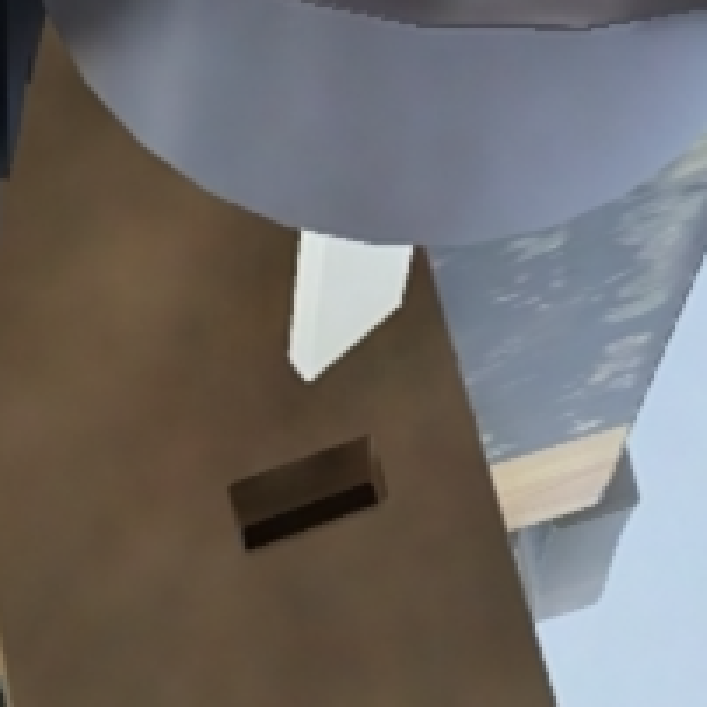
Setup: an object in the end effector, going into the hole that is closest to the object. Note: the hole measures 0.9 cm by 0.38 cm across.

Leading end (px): [345, 330]
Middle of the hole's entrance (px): [308, 492]
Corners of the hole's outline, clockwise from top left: [226, 485], [372, 432], [390, 499], [241, 554]
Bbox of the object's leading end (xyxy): [287, 277, 402, 385]
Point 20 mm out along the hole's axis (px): [299, 427]
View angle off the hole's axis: 9 degrees

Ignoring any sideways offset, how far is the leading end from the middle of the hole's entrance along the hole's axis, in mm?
Unclear from nearly end-on: roughly 0 to 12 mm. A side view would settle it.
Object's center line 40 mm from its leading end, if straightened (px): [337, 127]
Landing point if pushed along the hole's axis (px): [346, 343]

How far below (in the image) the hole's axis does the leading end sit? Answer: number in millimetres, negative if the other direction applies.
-8

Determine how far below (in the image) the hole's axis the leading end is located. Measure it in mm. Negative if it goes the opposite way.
-8

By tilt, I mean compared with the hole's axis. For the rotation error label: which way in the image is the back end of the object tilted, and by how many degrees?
Right, 3°

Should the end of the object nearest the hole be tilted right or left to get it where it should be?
right

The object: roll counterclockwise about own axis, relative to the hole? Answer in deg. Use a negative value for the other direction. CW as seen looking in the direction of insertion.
22

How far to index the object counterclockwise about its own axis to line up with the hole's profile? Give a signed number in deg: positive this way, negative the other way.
-22

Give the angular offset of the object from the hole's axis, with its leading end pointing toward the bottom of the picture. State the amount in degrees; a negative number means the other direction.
4

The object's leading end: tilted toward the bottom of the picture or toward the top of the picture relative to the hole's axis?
Down
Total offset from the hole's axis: 8 mm
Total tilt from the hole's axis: 5 degrees
